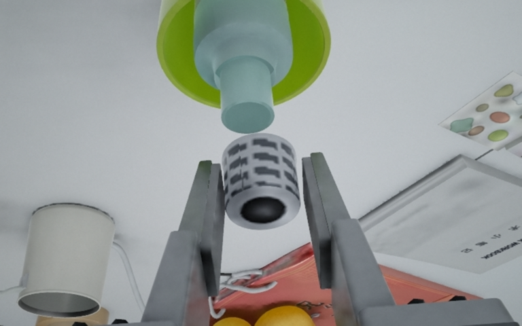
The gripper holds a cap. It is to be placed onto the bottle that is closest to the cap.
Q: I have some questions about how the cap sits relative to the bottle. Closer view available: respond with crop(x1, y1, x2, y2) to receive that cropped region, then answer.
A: crop(140, 80, 350, 290)
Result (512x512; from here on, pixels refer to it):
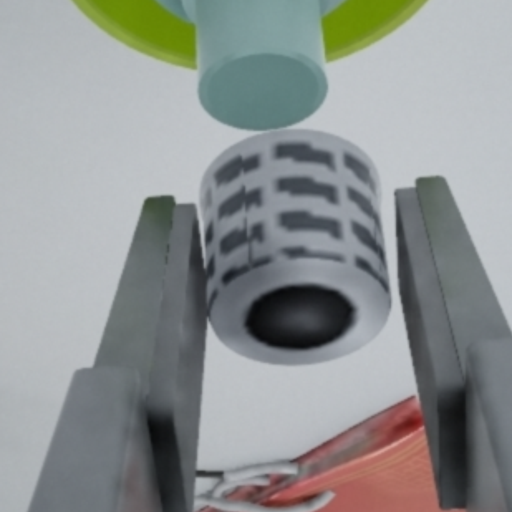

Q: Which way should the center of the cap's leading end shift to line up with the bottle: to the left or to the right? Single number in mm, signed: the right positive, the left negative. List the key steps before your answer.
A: Leading end at (290,193), bottle at (263,91)
Gap along the axis ≈ 15.0 mm
Pushed straight on, it lands at (284,115)
Its miss has a component of 19.8 px to the right
Scale that way ≈ 6.42 px/mm
Offset = 19.8 / 6.42 = 3.1 mm
Answer: -3.1

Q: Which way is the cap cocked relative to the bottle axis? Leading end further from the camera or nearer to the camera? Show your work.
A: Leading end at (290,193)
20 mm back along its center line: (298,299)
If it were straight, that would be at (298,309)
The difference has a component of 8.5 px nearer to the camera
At about 3.52 px/mm, that's 8.5 / 3.52 = 2.4 mm
Its tail end leans asin(2.4 / 20) = 7° that way, so its leading end points further from the camera
Answer: further

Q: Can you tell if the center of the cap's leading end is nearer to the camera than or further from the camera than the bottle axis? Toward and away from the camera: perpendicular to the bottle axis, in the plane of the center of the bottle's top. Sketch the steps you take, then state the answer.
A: Leading end at (290,193), bottle at (263,91)
Gap along the axis ≈ 15.0 mm
Pushed straight on, it lands at (284,115)
Its miss has a component of 25.5 px further from the camera
Scale that way ≈ 4.08 px/mm
Offset = 25.5 / 4.08 = 6.2 mm
Answer: further

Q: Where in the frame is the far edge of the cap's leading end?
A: (293,250)

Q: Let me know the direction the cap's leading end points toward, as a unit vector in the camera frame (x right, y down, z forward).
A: [-0.06, -0.75, 0.66]

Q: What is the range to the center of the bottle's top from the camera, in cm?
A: 18.2 cm
